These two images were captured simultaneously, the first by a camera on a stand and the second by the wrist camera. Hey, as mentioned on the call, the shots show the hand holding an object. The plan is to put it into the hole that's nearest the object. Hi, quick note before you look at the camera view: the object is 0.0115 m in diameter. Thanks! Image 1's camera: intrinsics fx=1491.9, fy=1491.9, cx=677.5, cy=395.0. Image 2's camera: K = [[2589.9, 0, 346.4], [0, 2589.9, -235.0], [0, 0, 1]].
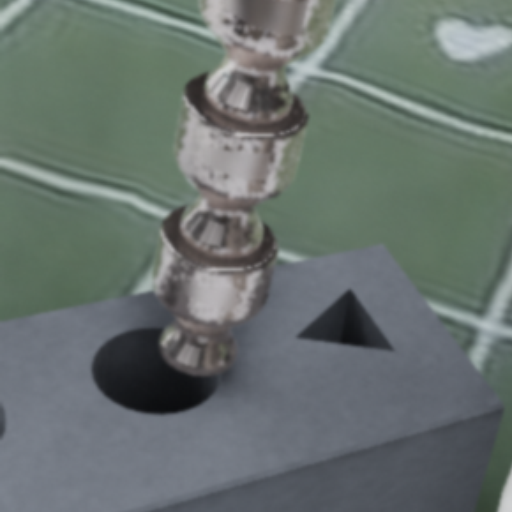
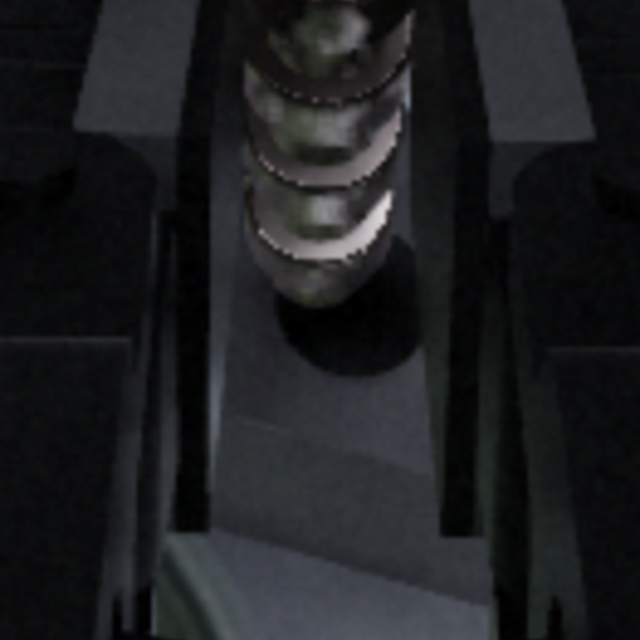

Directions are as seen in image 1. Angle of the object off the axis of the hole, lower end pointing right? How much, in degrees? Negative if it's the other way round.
-4.4
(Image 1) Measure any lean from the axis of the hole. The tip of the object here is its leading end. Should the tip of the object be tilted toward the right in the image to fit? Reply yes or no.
yes
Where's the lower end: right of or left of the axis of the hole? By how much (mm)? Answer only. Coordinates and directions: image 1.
right, 3.9 mm
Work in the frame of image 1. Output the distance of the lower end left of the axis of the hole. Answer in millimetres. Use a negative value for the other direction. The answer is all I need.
-3.9
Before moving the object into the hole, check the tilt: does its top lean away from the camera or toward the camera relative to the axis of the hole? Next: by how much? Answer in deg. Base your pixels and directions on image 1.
away, 3.6°
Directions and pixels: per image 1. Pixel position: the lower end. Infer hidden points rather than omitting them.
(197, 353)
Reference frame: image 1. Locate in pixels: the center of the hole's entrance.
(157, 370)
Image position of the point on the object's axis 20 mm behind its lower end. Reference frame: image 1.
(227, 201)
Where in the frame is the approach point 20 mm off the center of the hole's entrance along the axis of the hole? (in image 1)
(167, 224)
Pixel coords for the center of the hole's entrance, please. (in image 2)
(354, 298)
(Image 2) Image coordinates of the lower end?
(317, 261)
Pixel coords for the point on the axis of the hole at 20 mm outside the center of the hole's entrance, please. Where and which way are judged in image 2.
(387, 216)
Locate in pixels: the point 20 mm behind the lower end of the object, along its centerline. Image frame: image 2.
(321, 174)
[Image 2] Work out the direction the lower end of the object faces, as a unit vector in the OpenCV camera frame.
[-0.02, 0.49, 0.87]
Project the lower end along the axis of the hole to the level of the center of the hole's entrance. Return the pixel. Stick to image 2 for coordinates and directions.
(314, 270)
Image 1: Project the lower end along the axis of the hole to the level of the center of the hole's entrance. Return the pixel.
(195, 369)
